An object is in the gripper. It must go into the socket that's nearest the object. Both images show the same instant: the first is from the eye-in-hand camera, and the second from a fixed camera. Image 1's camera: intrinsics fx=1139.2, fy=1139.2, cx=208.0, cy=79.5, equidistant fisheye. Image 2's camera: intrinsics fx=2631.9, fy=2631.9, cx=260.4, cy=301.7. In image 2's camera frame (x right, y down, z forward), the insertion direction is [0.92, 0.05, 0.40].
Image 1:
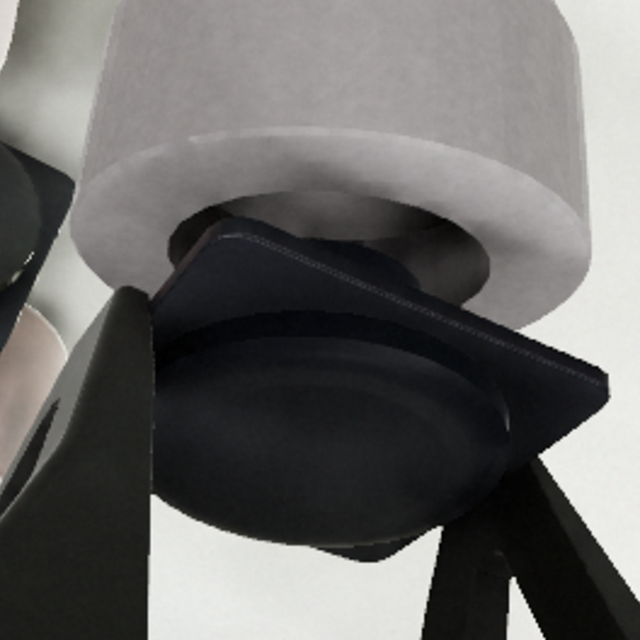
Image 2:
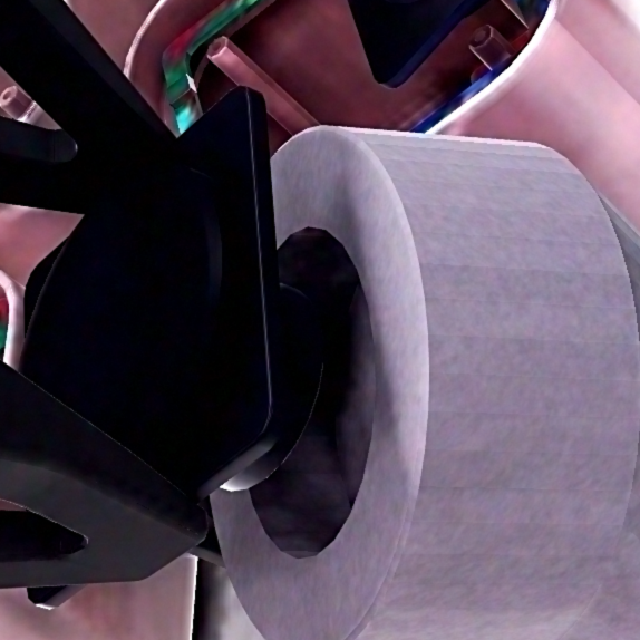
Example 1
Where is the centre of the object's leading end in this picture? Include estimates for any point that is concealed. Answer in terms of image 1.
(322, 307)
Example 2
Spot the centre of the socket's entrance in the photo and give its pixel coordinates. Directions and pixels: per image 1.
(328, 267)
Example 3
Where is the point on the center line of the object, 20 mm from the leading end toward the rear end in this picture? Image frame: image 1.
(314, 432)
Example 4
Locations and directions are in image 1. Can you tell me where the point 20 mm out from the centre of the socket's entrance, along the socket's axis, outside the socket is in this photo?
(316, 408)
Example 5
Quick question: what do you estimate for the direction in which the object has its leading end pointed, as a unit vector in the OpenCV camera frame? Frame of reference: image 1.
[0.11, -0.62, 0.77]
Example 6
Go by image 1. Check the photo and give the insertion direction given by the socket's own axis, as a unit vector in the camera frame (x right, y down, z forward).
[0.12, -0.83, 0.55]
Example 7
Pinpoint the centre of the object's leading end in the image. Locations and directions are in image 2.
(261, 389)
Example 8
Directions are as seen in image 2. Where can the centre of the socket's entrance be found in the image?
(302, 392)
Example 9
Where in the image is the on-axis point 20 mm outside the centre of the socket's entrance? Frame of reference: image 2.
(161, 386)
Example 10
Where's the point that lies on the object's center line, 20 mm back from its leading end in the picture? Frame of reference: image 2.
(136, 345)
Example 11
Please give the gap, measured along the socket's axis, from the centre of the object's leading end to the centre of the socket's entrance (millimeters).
6 mm
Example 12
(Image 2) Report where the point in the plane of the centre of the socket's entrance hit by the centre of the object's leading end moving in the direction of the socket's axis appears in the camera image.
(302, 391)
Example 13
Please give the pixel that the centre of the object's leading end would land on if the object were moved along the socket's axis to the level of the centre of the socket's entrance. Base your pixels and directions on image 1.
(325, 267)
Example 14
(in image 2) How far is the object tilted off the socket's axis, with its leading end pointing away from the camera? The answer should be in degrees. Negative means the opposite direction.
+9.8
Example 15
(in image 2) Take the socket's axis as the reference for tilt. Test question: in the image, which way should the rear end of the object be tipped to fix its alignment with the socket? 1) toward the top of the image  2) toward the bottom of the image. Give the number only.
2
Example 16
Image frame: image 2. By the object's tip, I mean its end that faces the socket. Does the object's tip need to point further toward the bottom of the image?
No
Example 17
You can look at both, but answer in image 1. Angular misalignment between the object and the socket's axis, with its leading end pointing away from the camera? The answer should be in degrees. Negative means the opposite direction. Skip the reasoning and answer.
+17.5
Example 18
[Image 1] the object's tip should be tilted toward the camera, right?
yes
